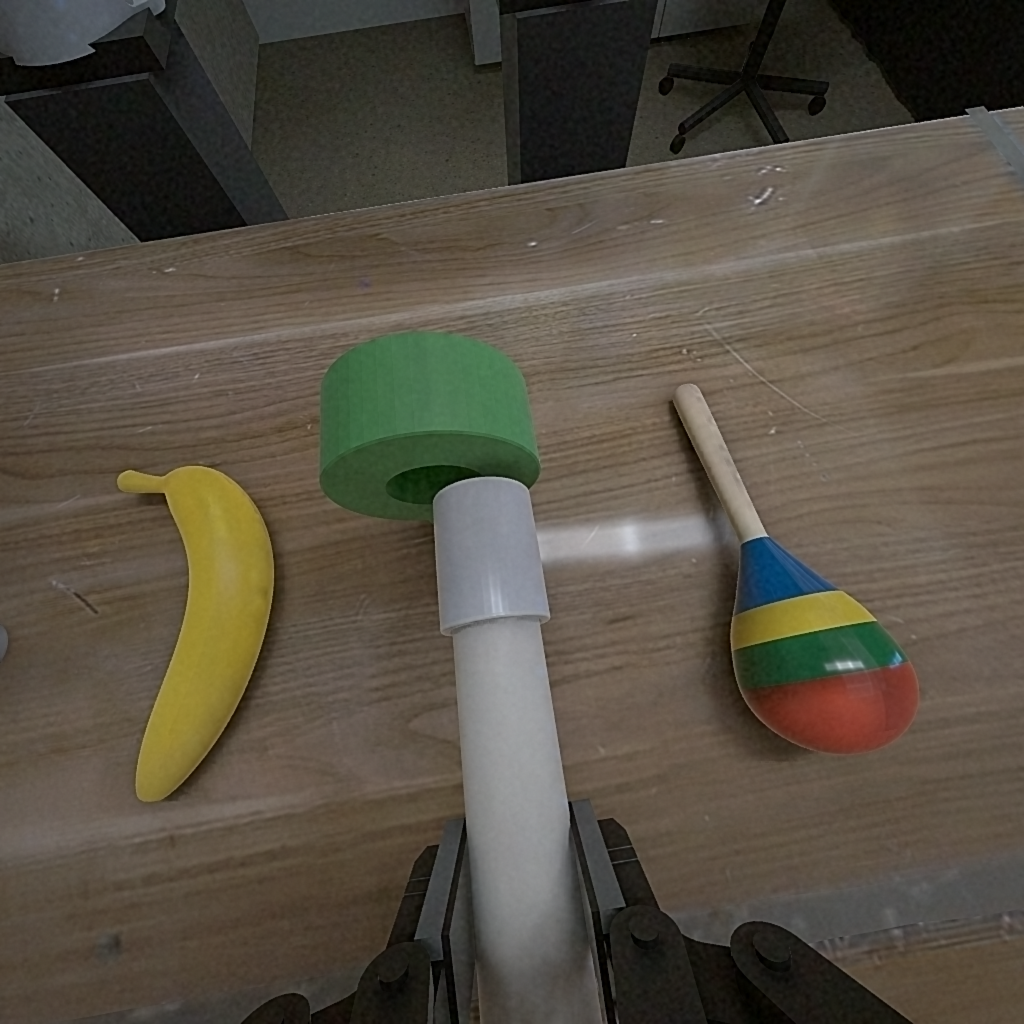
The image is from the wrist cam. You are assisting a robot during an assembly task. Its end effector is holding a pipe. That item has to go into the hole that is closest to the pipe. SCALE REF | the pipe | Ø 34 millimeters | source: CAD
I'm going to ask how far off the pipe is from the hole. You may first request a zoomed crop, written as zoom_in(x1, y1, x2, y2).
zoom_in(180, 390, 720, 930)
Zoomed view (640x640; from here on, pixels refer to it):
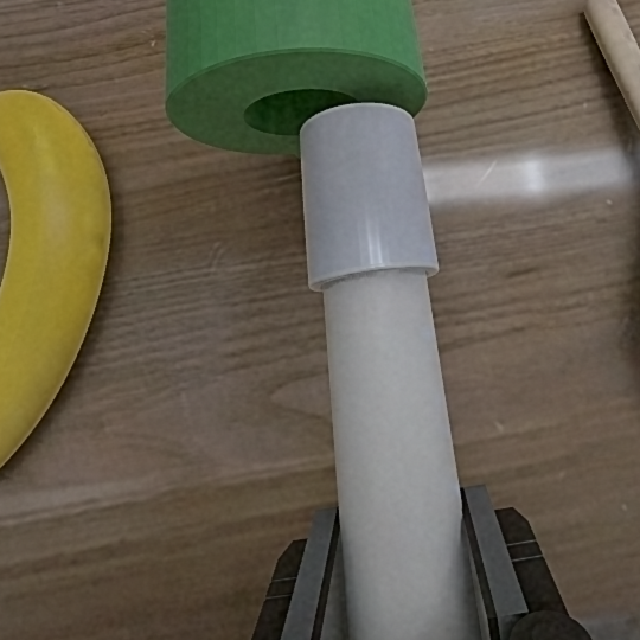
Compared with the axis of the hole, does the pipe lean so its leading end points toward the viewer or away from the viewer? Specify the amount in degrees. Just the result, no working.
Away, 5 degrees
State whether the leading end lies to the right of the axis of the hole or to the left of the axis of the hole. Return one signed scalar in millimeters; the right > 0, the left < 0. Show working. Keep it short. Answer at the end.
Leading end at (357, 130), hole at (304, 114)
Gap along the axis ≈ 6.8 mm
Pushed straight in, it lands at (354, 109)
Its miss has a component of 51.1 px to the right
Scale that way ≈ 3.36 px/mm
Offset = 51.1 / 3.36 = 15.2 mm
Final answer: +15.2
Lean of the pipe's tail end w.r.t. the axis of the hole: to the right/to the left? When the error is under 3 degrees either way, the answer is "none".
none
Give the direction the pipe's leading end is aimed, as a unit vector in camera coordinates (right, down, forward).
[-0.13, -0.91, 0.40]
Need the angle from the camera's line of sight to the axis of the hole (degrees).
67 degrees
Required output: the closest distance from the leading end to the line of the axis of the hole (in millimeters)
15.2 mm
